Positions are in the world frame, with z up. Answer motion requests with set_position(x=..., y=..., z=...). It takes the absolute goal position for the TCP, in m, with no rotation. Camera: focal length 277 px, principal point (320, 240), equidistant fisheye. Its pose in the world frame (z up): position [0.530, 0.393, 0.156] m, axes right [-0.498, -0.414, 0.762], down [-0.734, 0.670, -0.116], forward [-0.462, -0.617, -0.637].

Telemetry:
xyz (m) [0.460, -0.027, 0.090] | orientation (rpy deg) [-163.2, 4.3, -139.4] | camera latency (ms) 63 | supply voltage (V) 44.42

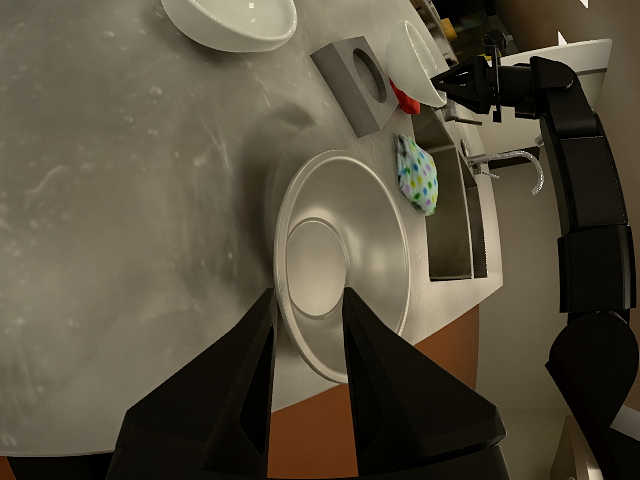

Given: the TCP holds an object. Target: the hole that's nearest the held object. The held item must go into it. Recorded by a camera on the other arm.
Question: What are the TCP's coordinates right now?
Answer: [0.460, -0.027, 0.090]

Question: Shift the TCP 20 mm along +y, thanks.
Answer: set_position(x=0.460, y=-0.007, z=0.090)
